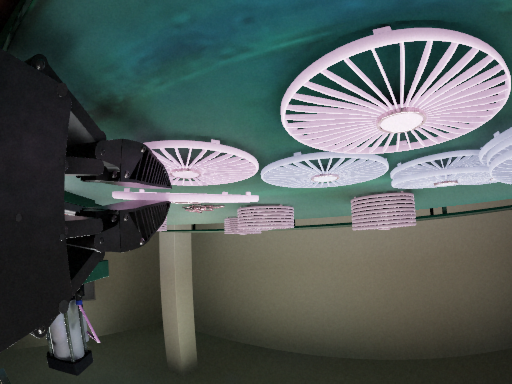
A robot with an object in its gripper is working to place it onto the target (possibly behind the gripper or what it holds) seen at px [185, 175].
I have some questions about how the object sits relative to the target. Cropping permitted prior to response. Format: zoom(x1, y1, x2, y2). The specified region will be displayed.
zoom(80, 100, 270, 290)
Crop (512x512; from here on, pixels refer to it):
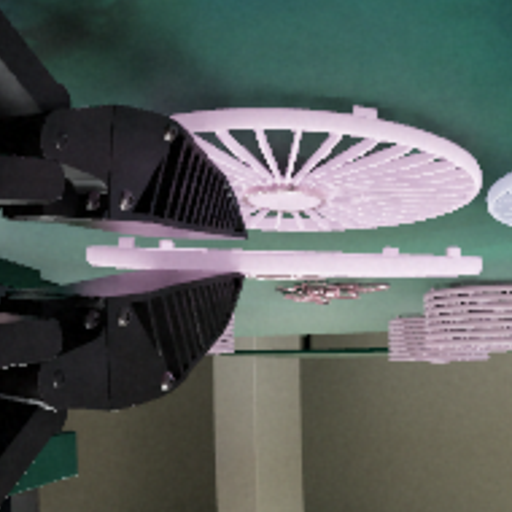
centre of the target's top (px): [283, 203]
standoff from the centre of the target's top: 14 mm
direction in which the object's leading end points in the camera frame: [0.03, -1.00, 0.01]
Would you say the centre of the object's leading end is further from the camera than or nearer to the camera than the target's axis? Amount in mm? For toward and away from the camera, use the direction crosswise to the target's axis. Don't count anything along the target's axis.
Hard to tell from this view: probably between 0 mm and 18 mm further. A closer look or another angle would help.
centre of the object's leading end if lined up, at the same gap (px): [282, 242]
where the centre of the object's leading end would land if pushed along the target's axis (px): [285, 204]
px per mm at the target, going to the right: 2.8
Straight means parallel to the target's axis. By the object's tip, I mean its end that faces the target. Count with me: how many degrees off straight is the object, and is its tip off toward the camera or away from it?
10 degrees, toward the camera.
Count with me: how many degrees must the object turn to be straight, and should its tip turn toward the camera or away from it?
10 degrees, away from the camera.
